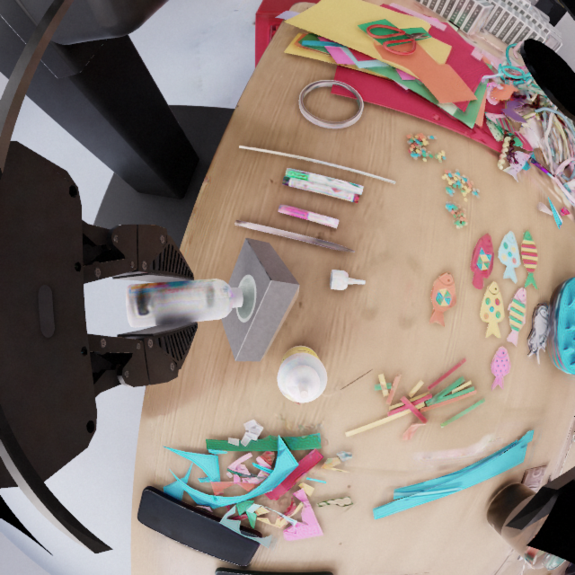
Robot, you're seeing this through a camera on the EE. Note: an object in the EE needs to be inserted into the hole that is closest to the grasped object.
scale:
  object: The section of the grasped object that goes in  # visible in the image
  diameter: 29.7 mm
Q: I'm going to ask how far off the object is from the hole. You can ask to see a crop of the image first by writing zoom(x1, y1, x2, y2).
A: zoom(100, 190, 290, 380)
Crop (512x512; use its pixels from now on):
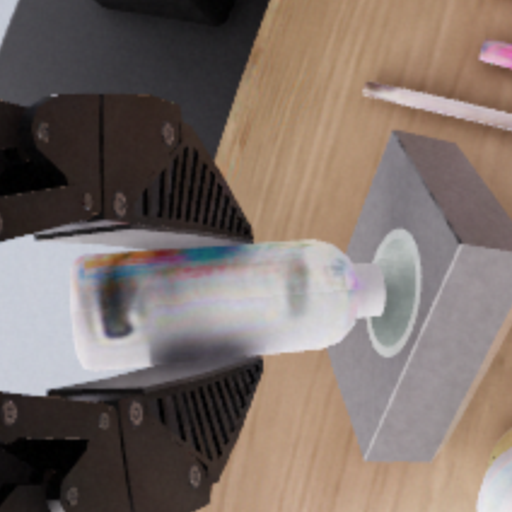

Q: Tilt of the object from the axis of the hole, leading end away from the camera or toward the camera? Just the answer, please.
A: Toward

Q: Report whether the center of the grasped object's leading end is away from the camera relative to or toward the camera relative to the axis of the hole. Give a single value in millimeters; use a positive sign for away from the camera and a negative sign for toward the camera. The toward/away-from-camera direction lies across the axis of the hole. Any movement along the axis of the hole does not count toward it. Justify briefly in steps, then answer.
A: Leading end at [376, 289], hole at [391, 292]
Gap along the axis ≈ 5.7 mm
Pushed straight in, it lands at [394, 291]
Its miss has a component of 2.4 px toward the camera
Scale that way ≈ 1.4 px/mm
Offset = 2.4 / 1.4 = 1.7 mm
Final answer: -1.7

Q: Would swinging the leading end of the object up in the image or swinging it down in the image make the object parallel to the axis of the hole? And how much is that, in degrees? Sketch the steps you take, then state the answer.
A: Leading end at [376, 289]
50 mm back along its center line: [205, 303]
If it were straight, that would be at [208, 268]
The difference has a component of 35.4 px down in the image
At about 3.7 px/mm, that's 35.4 / 3.7 = 9.6 mm
Its back end leans asin(9.6 / 50) = 11° that way, so its leading end points up in the image
Final answer: 11 deg down

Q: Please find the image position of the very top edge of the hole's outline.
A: [397, 238]

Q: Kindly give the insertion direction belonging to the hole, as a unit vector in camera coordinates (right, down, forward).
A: [0.83, 0.12, 0.54]

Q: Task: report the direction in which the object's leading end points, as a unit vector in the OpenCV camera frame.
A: [0.88, -0.07, 0.47]

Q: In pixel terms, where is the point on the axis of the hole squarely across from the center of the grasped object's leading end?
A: [374, 290]
